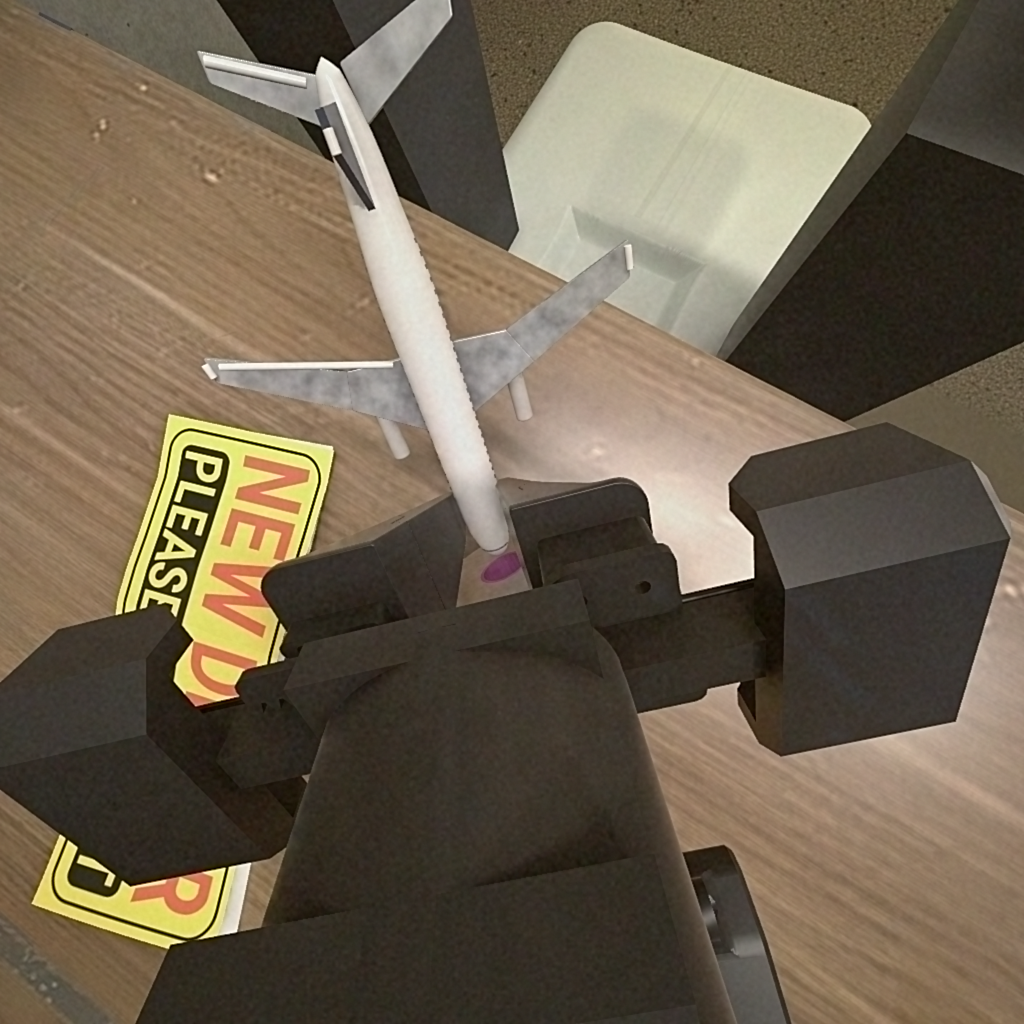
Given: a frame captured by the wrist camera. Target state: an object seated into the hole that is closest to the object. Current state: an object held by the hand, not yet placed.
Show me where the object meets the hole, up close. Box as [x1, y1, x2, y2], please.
[400, 410, 600, 610]
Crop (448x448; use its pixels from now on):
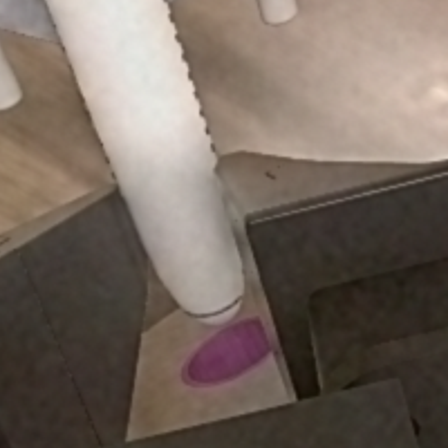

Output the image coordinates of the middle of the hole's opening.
[234, 349]

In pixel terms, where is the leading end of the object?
[221, 319]

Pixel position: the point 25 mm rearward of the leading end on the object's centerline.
[178, 204]

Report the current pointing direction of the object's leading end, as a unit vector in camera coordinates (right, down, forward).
[0.25, 0.77, 0.58]

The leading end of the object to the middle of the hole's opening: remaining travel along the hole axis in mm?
4 mm

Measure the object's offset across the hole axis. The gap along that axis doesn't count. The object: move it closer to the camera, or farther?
Closer

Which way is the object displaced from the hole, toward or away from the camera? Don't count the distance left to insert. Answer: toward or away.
away

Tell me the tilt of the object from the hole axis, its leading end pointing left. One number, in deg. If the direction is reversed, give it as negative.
6.1

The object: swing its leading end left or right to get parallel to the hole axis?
right

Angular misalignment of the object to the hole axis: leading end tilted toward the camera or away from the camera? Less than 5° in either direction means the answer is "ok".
away

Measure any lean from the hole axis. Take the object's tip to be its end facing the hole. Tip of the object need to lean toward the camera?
Yes
